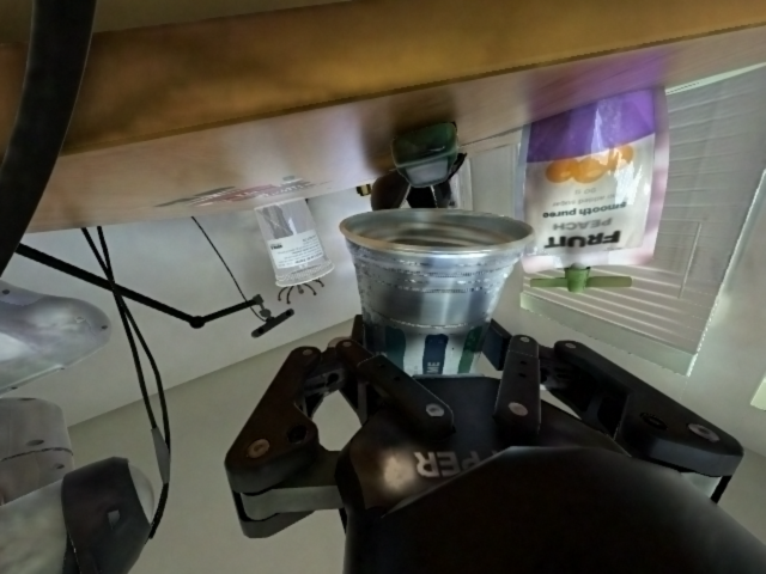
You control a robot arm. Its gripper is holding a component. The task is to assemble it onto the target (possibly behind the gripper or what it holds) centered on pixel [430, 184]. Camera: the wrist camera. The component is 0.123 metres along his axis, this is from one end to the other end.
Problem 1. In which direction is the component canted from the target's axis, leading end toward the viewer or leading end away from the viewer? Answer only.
toward
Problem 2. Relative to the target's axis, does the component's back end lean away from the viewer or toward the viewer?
away
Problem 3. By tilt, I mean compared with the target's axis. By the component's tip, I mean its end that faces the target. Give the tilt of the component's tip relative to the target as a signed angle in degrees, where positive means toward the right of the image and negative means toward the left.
+12.9°
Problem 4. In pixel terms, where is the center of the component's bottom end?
(430, 220)
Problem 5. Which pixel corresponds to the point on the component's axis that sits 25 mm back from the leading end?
(427, 264)
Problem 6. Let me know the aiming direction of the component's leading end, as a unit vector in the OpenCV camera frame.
[0.00, -0.89, -0.45]
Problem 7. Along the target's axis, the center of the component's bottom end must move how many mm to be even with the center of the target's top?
17 mm
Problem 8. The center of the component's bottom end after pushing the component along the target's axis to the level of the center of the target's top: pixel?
(426, 185)
